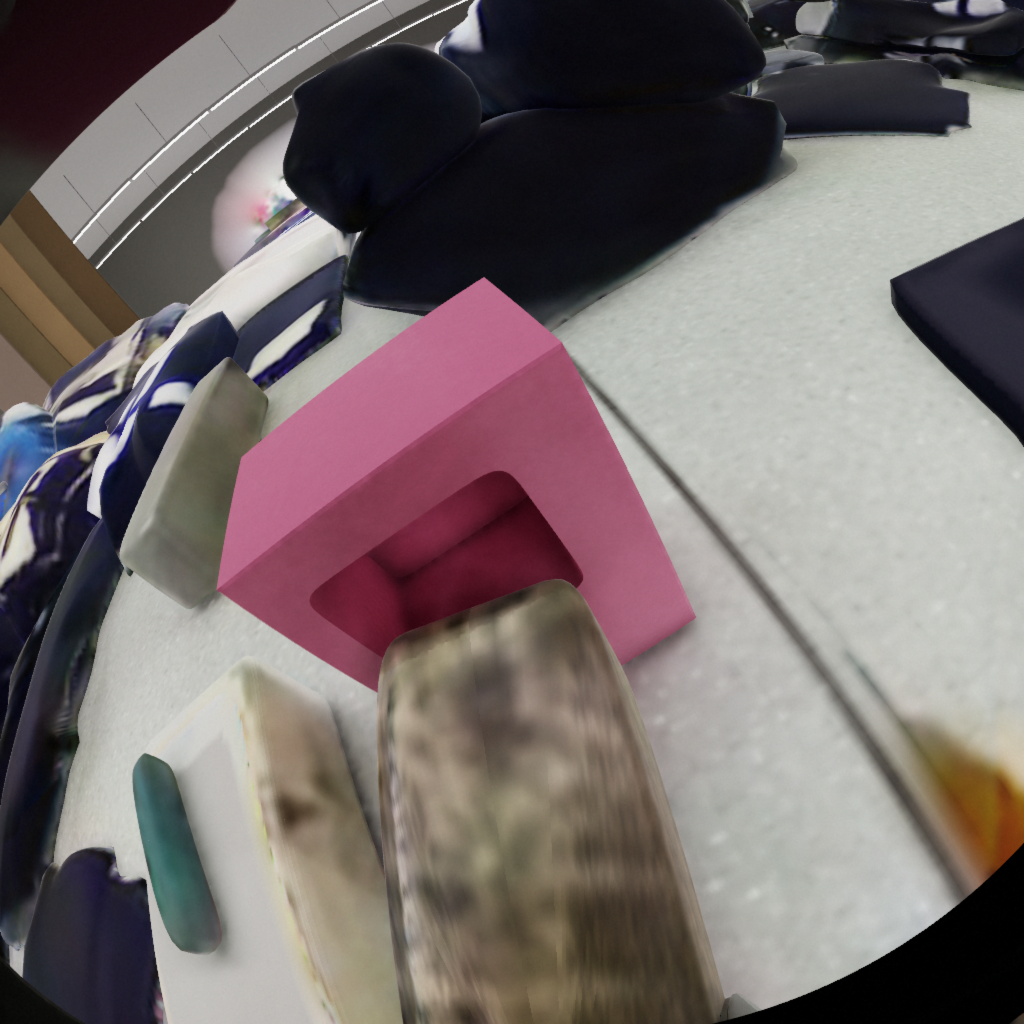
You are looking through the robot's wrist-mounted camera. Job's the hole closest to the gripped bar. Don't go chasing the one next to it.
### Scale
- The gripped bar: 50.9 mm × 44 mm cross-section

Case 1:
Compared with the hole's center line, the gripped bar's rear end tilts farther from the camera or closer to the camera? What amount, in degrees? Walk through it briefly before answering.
If it were straight, the gripped bar would be seen about 53° from end-on
It's seen about 58° from end-on
Its rear end leans 58 - 53 = 5° farther from the camera, so its leading end points closer to the camera
=> 5 deg farther
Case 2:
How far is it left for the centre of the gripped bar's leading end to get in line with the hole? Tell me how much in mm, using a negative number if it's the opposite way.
7.0
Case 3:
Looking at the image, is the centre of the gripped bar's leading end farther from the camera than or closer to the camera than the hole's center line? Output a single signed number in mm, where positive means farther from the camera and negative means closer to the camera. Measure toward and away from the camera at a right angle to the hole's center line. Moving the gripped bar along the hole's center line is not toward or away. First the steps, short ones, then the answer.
Leading end at [502, 637], hole at [454, 591]
Gap along the axis ≈ 3.8 mm
Pushed straight in, it lands at [497, 626]
Its miss has a component of 46.6 px farther from the camera
Scale that way ≈ 2.72 px/mm
Offset = 46.6 / 2.72 = 17.1 mm
=> 17.1
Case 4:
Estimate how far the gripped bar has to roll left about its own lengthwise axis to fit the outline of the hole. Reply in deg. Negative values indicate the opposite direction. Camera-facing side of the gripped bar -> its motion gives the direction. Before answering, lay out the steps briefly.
Across its leading end, its midline runs from [428, 663] to [581, 608]
Matched to the hole, that would run from [432, 665] to [578, 604]
So it's rolled about 5° right
=> 5
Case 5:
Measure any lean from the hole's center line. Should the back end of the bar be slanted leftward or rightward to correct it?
It should be slanted rightward.
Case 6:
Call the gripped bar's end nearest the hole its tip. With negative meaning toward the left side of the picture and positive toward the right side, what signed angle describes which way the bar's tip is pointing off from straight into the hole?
+9°
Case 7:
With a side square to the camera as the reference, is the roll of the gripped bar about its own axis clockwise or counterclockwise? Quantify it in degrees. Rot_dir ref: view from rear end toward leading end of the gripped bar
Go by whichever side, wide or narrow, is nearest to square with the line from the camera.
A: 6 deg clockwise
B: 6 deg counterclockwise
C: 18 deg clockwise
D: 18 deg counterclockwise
D
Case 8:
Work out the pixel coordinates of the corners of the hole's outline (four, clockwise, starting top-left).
[298, 600], [502, 460], [590, 581], [421, 683]
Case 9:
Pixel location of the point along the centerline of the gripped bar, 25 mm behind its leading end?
[519, 730]
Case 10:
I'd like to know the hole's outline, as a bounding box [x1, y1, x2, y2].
[298, 460, 590, 683]
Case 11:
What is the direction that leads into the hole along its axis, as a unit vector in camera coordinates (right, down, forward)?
[-0.30, -0.59, 0.75]
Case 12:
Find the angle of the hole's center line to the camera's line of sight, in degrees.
47
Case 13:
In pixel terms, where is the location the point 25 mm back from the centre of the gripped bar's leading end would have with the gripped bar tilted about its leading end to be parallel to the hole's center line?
[535, 722]
